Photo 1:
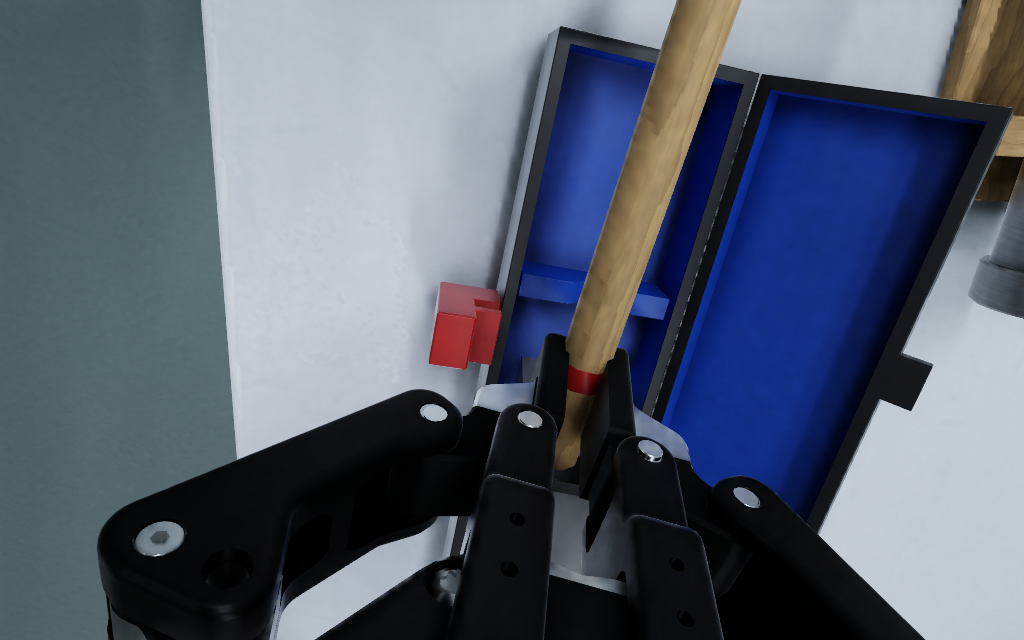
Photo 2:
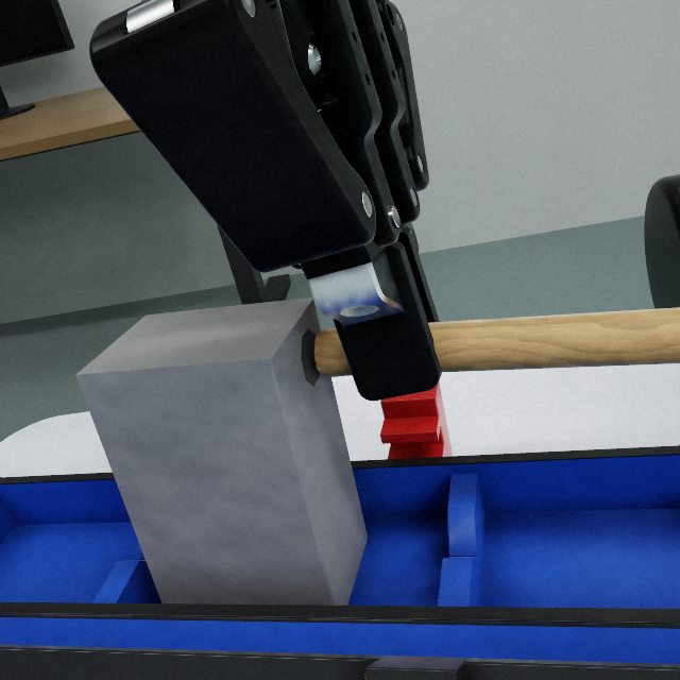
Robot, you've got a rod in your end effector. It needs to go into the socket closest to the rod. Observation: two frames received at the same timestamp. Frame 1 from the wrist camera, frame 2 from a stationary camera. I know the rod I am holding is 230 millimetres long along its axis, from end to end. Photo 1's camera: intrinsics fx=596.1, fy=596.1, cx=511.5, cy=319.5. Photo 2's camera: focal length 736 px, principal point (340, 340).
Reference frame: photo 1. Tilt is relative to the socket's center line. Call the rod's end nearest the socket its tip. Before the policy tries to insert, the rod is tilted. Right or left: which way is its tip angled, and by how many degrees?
Left, 3.0 degrees
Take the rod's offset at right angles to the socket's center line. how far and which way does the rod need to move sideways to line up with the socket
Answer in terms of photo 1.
5.1 mm right
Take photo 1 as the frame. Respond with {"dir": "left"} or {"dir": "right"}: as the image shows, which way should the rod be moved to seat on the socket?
{"dir": "right"}
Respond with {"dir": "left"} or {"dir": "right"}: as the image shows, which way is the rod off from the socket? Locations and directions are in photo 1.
{"dir": "left"}
